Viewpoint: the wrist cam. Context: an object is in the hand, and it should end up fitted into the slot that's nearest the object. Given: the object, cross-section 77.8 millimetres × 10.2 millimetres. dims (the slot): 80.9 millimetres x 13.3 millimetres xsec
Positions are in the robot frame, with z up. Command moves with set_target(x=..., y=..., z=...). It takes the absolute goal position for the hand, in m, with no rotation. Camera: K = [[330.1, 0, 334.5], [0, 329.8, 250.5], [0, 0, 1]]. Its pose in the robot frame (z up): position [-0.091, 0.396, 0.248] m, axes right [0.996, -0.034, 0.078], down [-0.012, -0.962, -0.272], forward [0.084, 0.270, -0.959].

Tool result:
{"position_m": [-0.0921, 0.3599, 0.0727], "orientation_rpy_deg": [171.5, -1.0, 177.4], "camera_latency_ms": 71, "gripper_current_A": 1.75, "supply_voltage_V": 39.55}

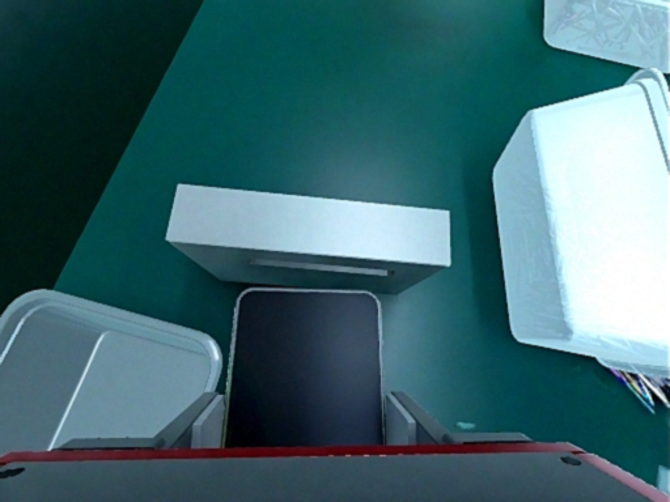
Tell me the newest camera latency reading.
71 ms

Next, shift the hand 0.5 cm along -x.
set_target(x=-0.0971, y=0.3599, z=0.0727)
